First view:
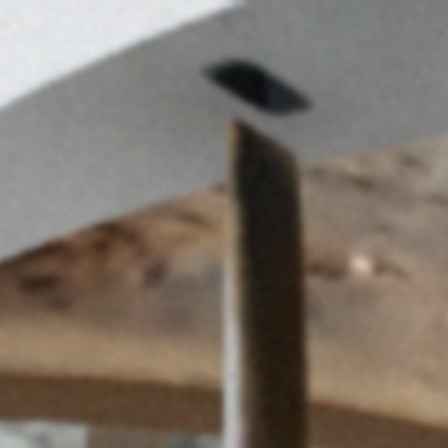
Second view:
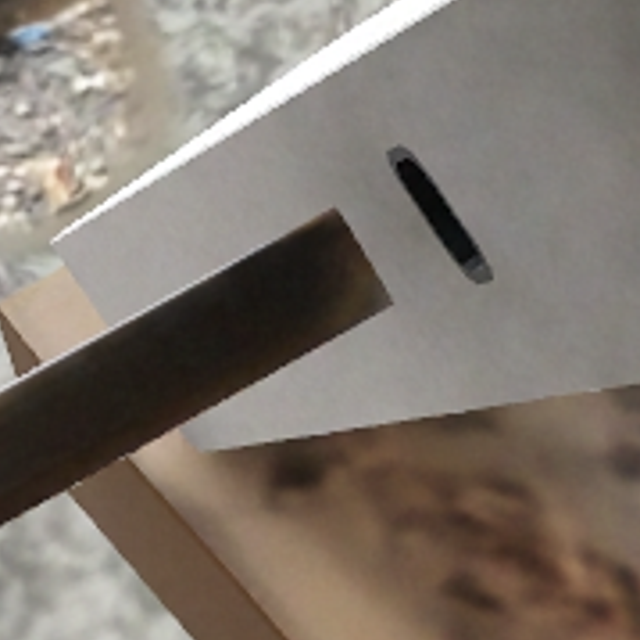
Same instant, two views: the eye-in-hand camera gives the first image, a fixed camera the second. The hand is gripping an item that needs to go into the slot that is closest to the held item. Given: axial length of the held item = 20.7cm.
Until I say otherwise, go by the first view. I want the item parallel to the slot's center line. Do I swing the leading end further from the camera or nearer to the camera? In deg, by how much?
Nearer, 8.6 degrees

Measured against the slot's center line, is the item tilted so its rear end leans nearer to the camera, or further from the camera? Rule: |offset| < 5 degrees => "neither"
Nearer
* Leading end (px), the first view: (263, 136)
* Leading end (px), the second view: (364, 255)
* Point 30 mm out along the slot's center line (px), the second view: (140, 436)
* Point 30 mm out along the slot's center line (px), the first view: (264, 329)
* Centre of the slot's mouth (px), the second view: (439, 215)
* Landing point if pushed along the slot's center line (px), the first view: (261, 81)
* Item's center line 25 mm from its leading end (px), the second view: (95, 404)
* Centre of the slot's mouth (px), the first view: (258, 88)

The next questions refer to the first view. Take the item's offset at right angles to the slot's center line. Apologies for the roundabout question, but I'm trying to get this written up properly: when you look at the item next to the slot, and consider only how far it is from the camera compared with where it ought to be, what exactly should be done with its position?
Move it farther from the camera

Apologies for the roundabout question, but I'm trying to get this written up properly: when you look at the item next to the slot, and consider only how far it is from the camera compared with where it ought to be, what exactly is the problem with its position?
It's too close to the camera
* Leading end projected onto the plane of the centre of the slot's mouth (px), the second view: (436, 202)
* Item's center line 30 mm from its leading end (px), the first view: (267, 377)

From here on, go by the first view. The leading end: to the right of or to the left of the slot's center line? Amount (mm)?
Right, 0.3 mm
